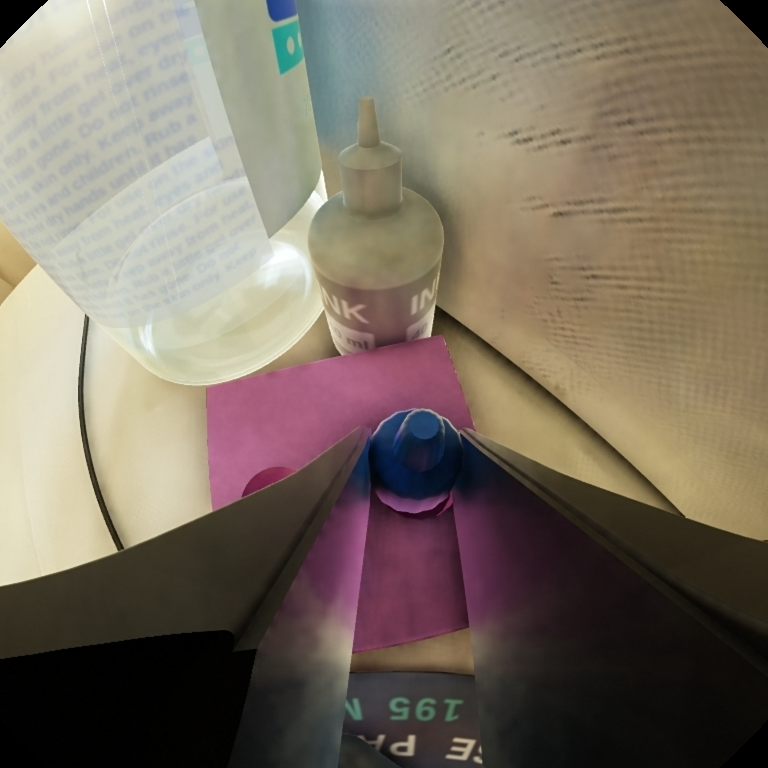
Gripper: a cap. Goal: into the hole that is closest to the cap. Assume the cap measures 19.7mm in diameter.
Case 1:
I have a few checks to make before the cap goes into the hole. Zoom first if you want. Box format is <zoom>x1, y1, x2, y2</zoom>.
<zoom>300, 350, 500, 550</zoom>
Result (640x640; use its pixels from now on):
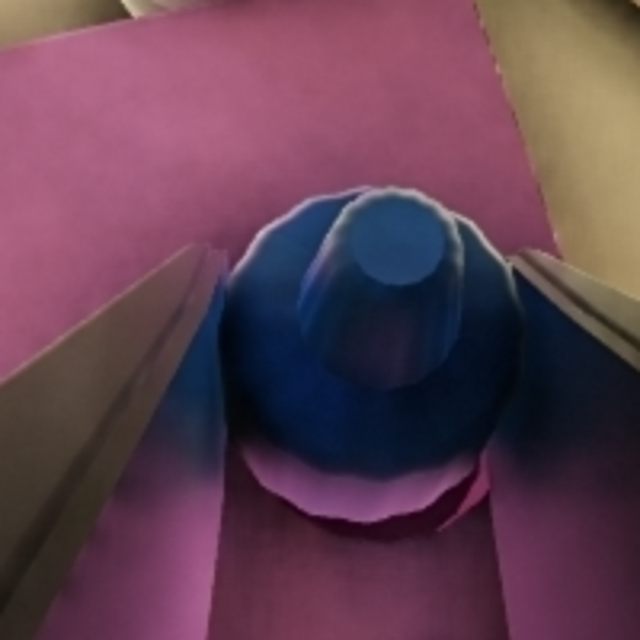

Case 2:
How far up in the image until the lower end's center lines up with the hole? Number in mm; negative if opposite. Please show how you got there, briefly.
Lower end at [360, 381], hole at [380, 406]
Gap along the axis ≈ 8.8 mm
Pushed straight in, it lands at [354, 404]
Its miss has a component of 3.3 px up in the image
Scale that way ≈ 12.52 px/mm
Offset = 3.3 / 12.52 = 0.3 mm
So: -0.3

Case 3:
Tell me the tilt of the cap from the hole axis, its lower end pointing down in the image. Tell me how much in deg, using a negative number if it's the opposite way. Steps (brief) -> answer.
Lower end at [360, 381]
20 mm back along its center line: [384, 293]
If it were straight, that would be at [377, 306]
The difference has a component of 13.0 px up in the image
At about 17.93 px/mm, that's 13.0 / 17.93 = 0.7 mm
Its upper end leans asin(0.7 / 20) = 2° that way, so its lower end points down in the image
So: +2

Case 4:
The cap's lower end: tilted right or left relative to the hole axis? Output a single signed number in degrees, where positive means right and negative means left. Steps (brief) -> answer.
Lower end at [360, 381]
20 mm back along its center line: [384, 293]
If it were straight, that would be at [377, 306]
The difference has a component of 7.1 px right
At about 18.63 px/mm, that's 7.1 / 18.63 = 0.4 mm
Its upper end leans asin(0.4 / 20) = 1° that way, so its lower end points left
So: -1

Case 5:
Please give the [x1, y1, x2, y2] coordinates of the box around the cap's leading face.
[216, 248, 500, 522]

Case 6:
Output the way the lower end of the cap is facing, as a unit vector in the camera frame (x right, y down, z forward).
[0.01, 0.46, 0.89]

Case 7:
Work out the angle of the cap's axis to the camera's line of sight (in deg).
14°

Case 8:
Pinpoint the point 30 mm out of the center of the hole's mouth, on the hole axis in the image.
[416, 304]

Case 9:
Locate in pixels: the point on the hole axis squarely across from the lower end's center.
[388, 384]
